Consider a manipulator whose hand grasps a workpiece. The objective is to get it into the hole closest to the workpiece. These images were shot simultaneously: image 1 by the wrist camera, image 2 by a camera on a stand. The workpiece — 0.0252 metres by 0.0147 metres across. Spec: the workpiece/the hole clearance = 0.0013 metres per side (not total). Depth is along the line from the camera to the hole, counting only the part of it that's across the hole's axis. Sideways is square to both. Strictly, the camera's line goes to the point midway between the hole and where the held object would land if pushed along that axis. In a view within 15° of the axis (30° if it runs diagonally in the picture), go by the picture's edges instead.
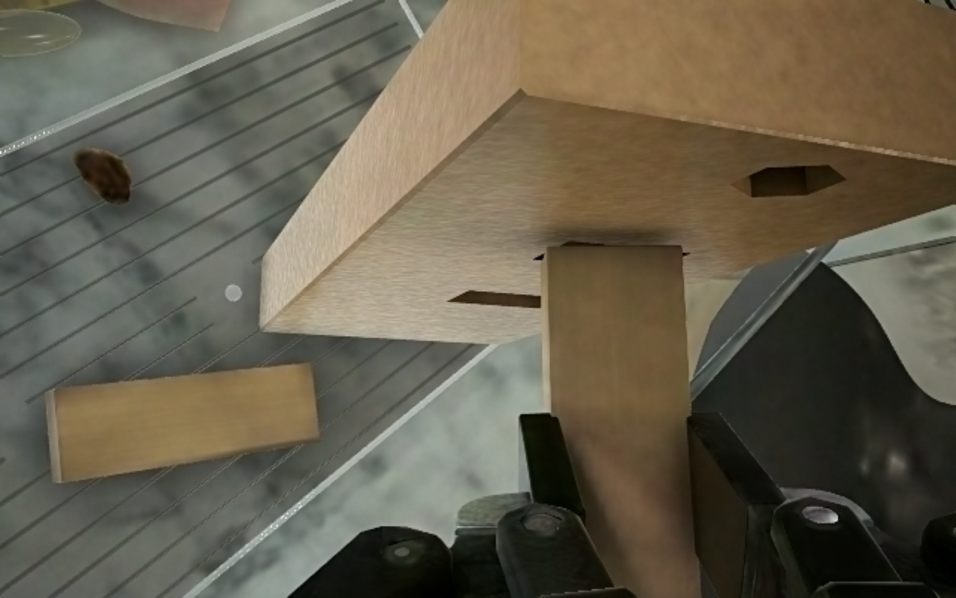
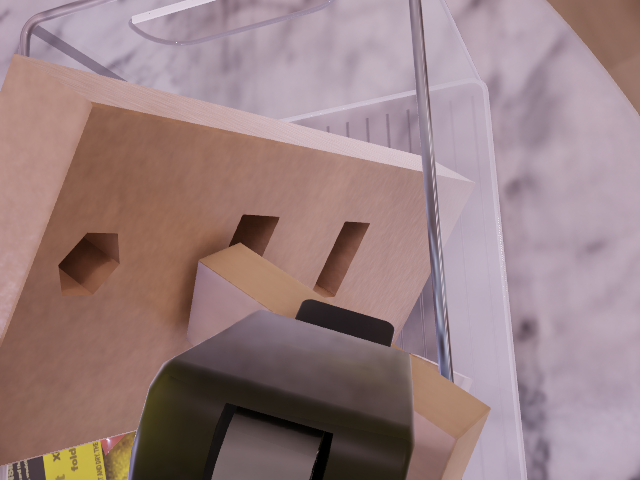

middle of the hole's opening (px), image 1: x=610, y=256
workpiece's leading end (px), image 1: x=608, y=254
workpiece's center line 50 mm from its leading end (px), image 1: x=618, y=521
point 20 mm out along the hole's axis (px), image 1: x=612, y=352
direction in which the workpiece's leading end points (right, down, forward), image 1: [-0.01, -0.98, 0.19]
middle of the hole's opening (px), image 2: x=241, y=262
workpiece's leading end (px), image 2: x=212, y=291
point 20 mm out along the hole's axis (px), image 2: x=297, y=299
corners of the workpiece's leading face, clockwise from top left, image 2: x=197, y=259, x=240, y=241, x=225, y=319, x=185, y=340
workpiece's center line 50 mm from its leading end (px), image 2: x=365, y=399
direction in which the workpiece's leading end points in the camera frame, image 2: [-0.75, -0.47, 0.46]
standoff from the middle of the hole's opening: 3 mm
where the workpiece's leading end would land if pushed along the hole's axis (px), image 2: x=205, y=286
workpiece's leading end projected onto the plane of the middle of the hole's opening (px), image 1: x=608, y=241
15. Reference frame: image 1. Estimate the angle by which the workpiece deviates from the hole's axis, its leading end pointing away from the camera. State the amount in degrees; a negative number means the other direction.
0
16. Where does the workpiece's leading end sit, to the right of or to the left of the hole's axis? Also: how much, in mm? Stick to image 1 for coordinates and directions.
0 mm
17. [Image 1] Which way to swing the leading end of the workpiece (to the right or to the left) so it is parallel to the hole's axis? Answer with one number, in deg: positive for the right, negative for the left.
+1
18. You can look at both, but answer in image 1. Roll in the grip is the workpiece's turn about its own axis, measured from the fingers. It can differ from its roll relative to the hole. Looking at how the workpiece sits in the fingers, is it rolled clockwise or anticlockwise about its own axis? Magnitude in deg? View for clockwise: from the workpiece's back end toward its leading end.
anticlockwise, 1 degree
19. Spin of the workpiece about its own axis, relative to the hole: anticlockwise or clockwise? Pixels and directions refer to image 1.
anticlockwise
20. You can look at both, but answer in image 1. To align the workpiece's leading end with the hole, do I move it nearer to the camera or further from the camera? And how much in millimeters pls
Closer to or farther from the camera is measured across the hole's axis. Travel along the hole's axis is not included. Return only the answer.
further, 13 mm
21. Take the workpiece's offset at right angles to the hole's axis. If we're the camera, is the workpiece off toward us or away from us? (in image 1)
toward us
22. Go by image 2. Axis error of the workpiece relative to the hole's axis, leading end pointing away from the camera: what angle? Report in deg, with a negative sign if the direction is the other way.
+1
